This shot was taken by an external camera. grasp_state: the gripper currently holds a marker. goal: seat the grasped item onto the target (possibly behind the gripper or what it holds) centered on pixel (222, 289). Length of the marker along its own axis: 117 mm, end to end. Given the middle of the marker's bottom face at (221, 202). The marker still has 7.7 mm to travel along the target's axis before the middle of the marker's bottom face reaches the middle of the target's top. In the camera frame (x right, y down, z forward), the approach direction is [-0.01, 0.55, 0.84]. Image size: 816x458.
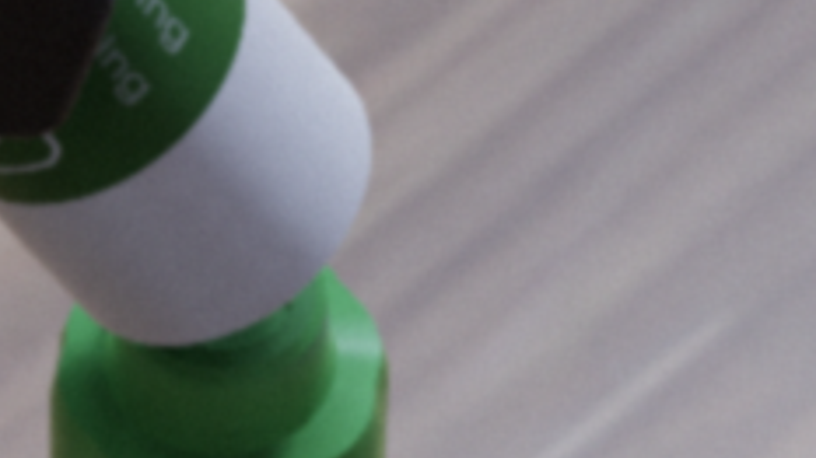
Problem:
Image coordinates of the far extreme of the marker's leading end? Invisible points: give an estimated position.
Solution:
(225, 60)
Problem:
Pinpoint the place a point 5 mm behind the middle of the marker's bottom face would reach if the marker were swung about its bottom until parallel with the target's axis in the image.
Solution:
(222, 143)
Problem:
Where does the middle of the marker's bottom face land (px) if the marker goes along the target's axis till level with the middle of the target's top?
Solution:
(218, 290)
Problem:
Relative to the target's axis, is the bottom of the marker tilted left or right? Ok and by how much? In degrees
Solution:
right, 28°
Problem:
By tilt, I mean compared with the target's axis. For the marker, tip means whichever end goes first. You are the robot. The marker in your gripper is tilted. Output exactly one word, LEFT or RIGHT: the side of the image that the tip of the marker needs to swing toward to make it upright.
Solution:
LEFT
